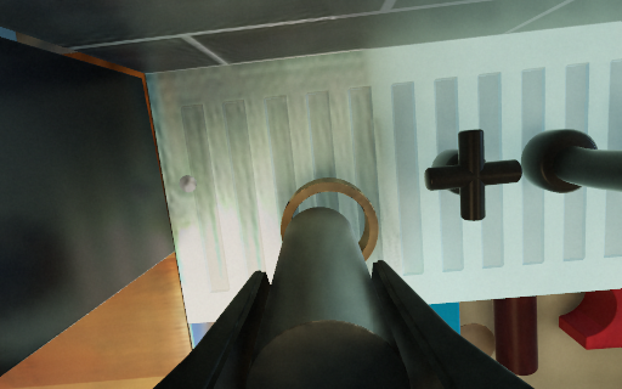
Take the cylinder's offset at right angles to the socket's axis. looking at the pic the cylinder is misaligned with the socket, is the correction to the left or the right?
to the right
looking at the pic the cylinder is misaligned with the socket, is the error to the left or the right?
to the left
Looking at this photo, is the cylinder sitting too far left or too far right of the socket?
It's sitting too far left.
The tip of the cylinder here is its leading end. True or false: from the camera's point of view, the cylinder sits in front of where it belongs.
False
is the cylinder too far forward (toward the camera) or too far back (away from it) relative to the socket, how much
too far back, 3.6 mm
